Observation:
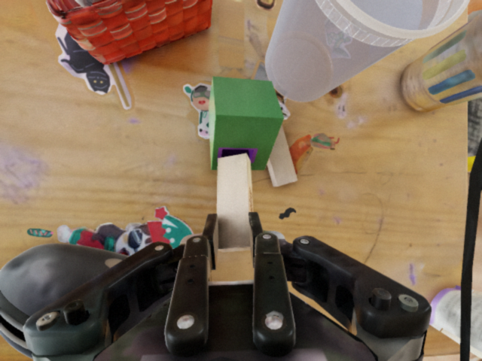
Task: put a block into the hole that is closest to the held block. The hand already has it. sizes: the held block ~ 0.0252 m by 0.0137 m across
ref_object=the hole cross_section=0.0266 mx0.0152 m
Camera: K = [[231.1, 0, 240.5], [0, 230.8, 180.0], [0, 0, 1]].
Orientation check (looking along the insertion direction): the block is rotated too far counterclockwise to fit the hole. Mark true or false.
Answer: True
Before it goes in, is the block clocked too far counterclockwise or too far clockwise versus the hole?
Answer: counterclockwise
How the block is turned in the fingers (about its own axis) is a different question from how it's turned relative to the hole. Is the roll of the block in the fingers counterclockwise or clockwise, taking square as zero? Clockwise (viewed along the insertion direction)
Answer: counterclockwise
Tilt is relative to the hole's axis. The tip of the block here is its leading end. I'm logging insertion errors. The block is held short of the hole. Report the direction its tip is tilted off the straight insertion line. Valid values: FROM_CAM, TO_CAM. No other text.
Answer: TO_CAM
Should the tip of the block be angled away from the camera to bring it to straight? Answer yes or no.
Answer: yes
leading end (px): x=234, y=159
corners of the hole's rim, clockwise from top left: x=222, y=149, x=253, y=149, x=250, y=161, x=220, y=161
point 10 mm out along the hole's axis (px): x=238, y=164
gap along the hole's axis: 4.3 mm
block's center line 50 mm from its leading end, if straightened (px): x=241, y=212
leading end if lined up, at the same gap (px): x=237, y=159
